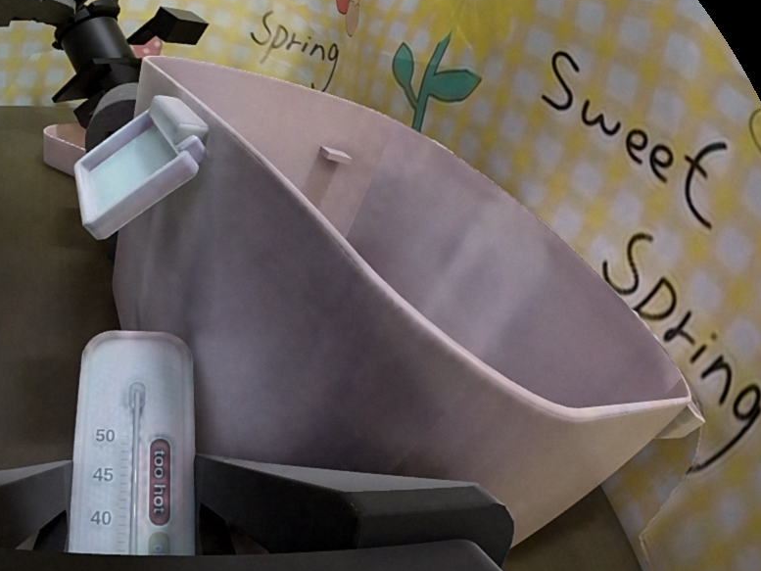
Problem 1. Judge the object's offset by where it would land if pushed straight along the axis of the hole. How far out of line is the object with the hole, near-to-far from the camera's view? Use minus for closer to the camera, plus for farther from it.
+8.5 mm

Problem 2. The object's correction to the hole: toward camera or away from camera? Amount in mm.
Toward camera, 8.5 mm.

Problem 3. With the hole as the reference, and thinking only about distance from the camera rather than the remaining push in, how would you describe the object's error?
Further from the camera than the target

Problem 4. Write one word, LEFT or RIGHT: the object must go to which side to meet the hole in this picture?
LEFT

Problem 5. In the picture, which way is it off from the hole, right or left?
right

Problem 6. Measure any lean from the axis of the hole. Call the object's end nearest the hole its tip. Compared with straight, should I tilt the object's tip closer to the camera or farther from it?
Farther from the camera.

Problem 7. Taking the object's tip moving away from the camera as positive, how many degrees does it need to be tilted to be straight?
16°

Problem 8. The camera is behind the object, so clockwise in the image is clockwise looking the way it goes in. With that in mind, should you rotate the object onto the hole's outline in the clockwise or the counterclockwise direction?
Rotate it in the clockwise direction.

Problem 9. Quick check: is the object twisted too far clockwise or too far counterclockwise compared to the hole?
counterclockwise

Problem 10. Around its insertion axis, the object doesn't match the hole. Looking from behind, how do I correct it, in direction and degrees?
Clockwise by 7°
